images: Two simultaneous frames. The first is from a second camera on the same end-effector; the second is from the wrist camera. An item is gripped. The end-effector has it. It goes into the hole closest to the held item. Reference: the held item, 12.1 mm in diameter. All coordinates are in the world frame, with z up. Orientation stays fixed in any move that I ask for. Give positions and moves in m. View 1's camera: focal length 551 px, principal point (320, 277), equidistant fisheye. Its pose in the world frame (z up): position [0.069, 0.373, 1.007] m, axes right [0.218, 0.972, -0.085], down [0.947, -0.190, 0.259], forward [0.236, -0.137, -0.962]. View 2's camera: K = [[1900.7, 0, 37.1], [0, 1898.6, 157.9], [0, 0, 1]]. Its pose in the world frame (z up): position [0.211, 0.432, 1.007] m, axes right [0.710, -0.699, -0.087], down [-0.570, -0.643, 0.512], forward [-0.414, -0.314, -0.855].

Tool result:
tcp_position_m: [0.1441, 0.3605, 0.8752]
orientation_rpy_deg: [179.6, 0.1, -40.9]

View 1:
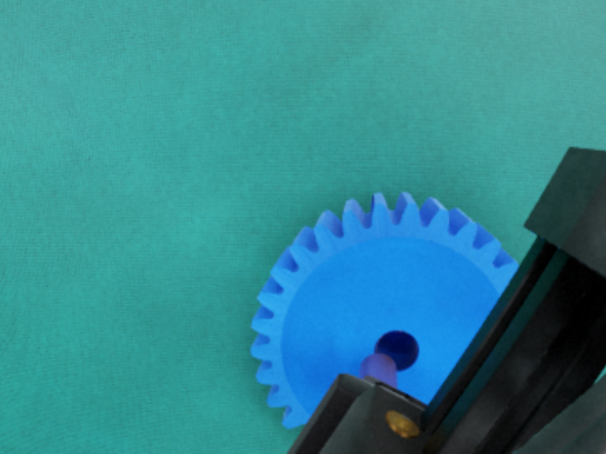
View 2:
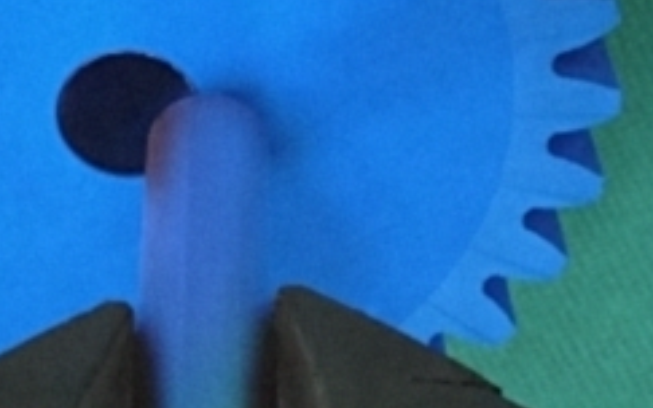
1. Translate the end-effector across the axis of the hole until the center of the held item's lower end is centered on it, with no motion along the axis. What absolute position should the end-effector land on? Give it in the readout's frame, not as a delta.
[0.1396, 0.3676, 0.8752]
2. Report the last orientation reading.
[179.6, 0.1, -40.9]
